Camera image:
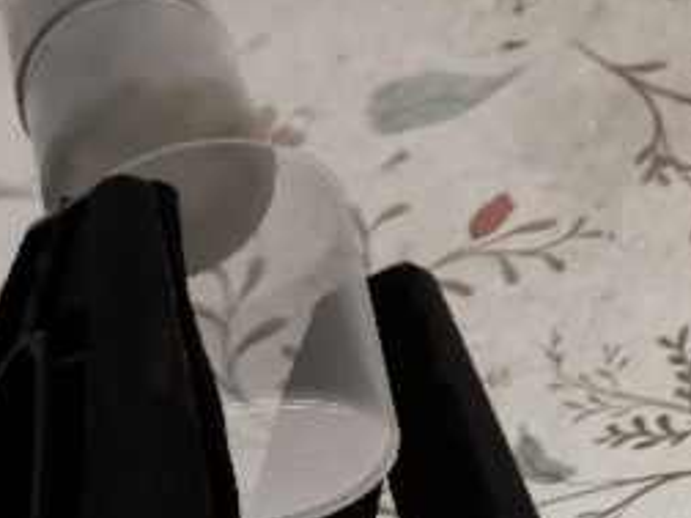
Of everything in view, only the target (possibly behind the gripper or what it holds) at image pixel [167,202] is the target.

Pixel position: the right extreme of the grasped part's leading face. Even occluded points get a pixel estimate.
(347,199)
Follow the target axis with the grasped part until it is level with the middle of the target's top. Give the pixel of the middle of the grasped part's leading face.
(196,197)
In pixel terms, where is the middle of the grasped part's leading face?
(208,231)
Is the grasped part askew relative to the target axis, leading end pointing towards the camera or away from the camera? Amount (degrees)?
17 degrees towards
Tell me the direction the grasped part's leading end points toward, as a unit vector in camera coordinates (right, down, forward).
[-0.08, -0.70, 0.71]
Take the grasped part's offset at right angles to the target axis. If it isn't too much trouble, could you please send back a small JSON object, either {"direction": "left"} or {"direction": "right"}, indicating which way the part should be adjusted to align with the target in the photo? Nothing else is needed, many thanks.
{"direction": "left"}
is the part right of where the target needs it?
yes
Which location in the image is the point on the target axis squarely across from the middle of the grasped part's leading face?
(179,236)
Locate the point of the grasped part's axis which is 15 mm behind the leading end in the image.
(230,371)
